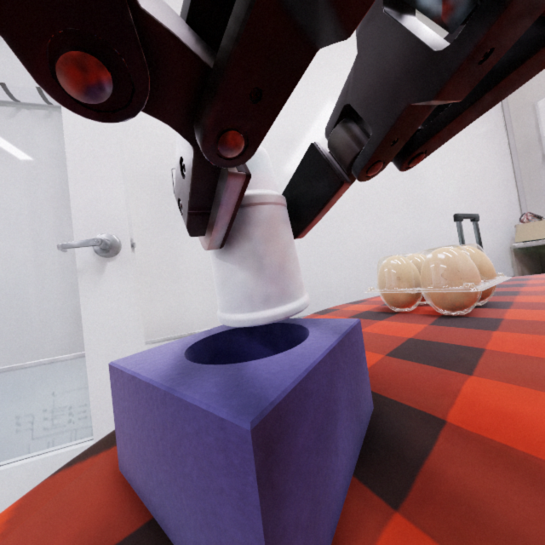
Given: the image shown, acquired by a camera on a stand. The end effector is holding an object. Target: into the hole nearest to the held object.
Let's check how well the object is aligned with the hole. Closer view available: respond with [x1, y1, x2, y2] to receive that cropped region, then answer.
[80, 150, 360, 430]
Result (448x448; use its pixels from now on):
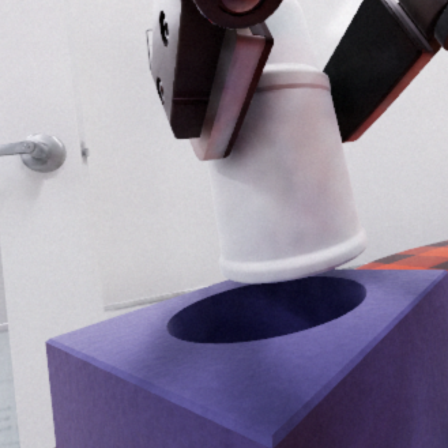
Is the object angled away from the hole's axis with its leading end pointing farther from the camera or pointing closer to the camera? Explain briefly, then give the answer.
If it were straight, the object would be seen about 82° from end-on
It's seen about 74° from end-on
Its top leans 82 - 74 = 8° closer to the camera, so its leading end points farther from the camera
=> Farther
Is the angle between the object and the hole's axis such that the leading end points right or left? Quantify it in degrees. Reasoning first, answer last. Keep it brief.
Leading end at (295, 254)
50 mm back along its center line: (262, 82)
If it were straight, that would be at (273, 89)
The difference has a component of 10.2 px left
At about 3.45 px/mm, that's 10.2 / 3.45 = 3.0 mm
Its top leans asin(3.0 / 50) = 3° that way, so its leading end points right
=> 3° right
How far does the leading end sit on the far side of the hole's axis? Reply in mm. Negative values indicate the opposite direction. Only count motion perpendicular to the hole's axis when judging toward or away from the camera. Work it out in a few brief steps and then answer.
Leading end at (295, 254), hole at (270, 300)
Gap along the axis ≈ 7.5 mm
Pushed straight in, it lands at (298, 279)
Its miss has a component of 16.0 px farther from the camera
Scale that way ≈ 0.91 px/mm
Offset = 16.0 / 0.91 = 17.6 mm
=> 17.6
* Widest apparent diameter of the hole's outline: 203 px
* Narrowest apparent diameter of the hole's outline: 56 px
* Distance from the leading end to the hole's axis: 19.2 mm
